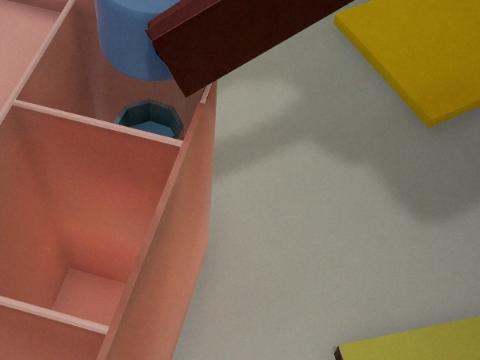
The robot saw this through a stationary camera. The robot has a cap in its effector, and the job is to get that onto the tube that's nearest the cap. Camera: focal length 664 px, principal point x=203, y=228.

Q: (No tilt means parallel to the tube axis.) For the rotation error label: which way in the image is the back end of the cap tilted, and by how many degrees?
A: Right, 3.3°
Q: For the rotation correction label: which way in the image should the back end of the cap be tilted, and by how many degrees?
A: Left, 3.3°
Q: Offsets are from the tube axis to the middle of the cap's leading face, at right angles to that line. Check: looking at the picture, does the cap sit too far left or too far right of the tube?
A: Too far right
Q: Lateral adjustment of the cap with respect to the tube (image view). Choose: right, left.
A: Left
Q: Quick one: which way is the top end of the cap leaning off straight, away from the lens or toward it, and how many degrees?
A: Away from the lens, 2.2°
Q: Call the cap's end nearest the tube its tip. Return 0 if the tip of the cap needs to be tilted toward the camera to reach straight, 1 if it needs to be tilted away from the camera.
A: 1
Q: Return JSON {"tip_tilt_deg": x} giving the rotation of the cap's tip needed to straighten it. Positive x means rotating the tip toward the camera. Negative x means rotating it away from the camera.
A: {"tip_tilt_deg": -2.2}
